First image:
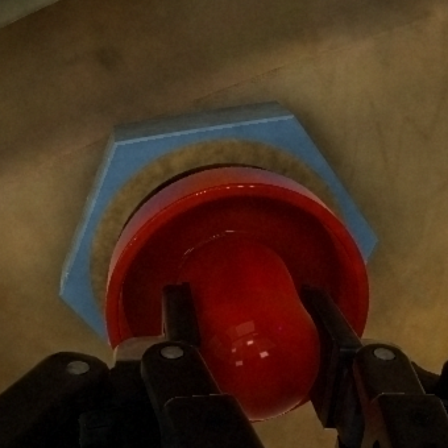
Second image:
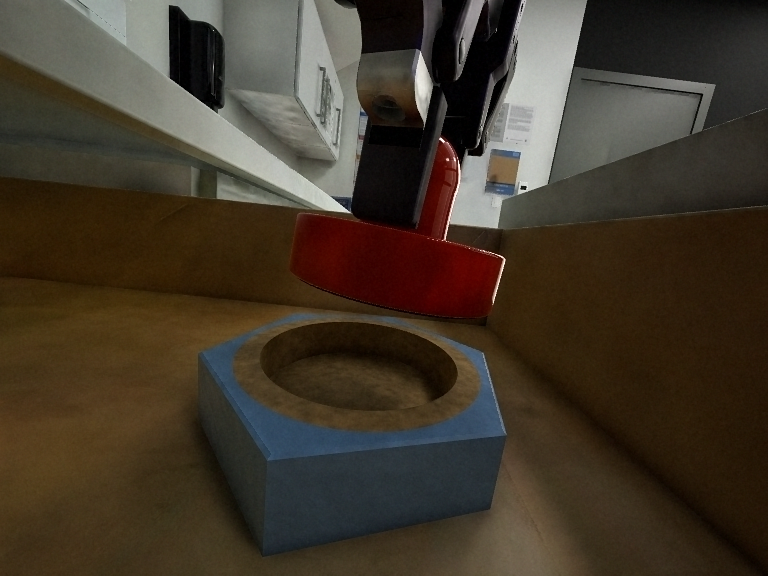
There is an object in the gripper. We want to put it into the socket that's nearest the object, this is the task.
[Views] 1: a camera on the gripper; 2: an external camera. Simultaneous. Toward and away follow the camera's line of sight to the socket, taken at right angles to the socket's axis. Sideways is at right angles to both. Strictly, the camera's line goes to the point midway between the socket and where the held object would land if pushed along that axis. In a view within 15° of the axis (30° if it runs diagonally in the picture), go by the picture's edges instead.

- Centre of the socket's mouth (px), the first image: [223, 268]
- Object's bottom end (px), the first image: [231, 287]
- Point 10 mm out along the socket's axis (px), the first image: [228, 281]
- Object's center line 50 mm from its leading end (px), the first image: [260, 373]
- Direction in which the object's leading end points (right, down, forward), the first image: [-0.03, -0.39, 0.92]
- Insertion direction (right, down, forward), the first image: [-0.08, -0.46, 0.88]
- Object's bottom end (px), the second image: [389, 287]
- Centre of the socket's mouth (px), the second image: [362, 351]
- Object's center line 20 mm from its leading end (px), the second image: [400, 236]
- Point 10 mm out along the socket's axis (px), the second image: [364, 328]
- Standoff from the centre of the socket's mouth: 27.5 mm
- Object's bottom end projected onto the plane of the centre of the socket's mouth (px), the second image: [381, 354]
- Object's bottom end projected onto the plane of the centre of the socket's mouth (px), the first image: [217, 249]
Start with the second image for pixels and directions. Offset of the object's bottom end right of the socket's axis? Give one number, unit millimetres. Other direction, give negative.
7.7
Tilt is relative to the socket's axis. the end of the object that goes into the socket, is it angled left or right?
left
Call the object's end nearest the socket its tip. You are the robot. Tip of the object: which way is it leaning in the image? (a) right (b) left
b
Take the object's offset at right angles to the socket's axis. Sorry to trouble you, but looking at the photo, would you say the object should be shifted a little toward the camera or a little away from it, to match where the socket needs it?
away
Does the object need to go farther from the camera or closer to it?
Farther from the camera, by 0.7 mm.
